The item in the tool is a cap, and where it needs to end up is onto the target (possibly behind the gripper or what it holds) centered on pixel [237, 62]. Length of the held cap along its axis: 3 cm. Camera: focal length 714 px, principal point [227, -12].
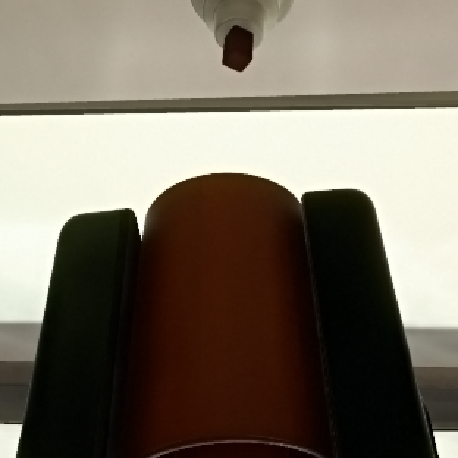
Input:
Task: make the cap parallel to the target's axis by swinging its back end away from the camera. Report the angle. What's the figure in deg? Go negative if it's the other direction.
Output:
-0.8
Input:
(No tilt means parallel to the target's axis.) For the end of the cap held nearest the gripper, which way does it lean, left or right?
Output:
right
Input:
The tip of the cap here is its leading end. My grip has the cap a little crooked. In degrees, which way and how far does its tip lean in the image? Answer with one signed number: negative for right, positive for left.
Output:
4.6°
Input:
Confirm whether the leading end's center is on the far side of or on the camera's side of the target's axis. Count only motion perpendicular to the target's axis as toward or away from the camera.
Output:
camera's side
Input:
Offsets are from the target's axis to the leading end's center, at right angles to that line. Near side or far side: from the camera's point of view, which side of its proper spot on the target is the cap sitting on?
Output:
Near side
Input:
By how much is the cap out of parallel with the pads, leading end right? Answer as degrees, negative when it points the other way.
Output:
+0.5
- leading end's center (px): [225, 223]
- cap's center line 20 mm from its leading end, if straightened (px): [212, 412]
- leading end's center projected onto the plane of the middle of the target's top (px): [237, 48]
